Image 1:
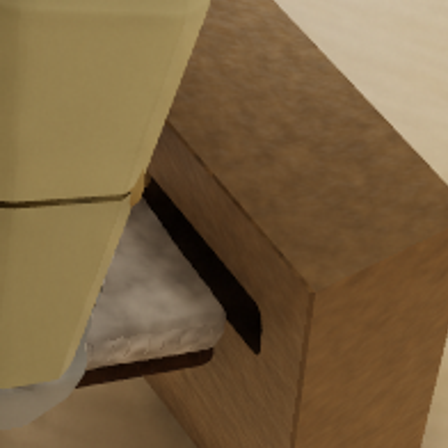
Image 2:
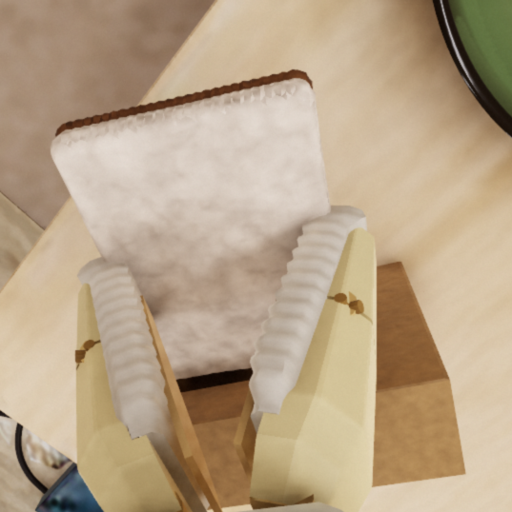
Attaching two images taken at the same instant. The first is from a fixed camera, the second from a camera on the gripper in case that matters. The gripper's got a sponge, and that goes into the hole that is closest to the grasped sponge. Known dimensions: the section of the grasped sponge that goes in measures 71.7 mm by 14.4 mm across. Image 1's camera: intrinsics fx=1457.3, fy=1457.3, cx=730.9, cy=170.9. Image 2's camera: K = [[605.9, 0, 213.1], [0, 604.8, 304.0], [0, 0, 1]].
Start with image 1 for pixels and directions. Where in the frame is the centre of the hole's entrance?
[166, 220]

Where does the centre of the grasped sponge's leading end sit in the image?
[148, 229]

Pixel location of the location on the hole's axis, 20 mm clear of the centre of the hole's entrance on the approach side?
[77, 256]

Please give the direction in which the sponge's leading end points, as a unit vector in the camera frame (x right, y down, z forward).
[0.59, -0.06, 0.80]

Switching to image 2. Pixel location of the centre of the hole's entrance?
[257, 366]

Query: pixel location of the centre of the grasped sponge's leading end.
[253, 357]

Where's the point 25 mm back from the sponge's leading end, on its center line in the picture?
[239, 313]

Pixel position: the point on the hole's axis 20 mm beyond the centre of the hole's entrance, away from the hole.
[243, 321]

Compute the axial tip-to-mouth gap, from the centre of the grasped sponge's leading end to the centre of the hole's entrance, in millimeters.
4.3

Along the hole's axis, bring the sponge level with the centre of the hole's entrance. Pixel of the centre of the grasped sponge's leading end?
[256, 366]

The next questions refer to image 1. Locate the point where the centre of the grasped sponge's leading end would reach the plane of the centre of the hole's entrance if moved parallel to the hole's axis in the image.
[167, 221]

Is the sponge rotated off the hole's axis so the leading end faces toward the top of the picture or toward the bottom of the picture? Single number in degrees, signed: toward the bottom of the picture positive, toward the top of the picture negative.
15.4

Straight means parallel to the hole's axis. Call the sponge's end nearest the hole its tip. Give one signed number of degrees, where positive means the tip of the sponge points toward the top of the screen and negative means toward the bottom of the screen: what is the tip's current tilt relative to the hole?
-15.4

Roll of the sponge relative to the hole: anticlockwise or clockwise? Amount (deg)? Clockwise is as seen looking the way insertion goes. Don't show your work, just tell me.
1.5° anticlockwise

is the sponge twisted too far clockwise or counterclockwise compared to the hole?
counterclockwise

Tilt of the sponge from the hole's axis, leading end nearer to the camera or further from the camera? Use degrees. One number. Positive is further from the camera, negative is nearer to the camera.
14.0

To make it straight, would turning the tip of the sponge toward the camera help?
Yes
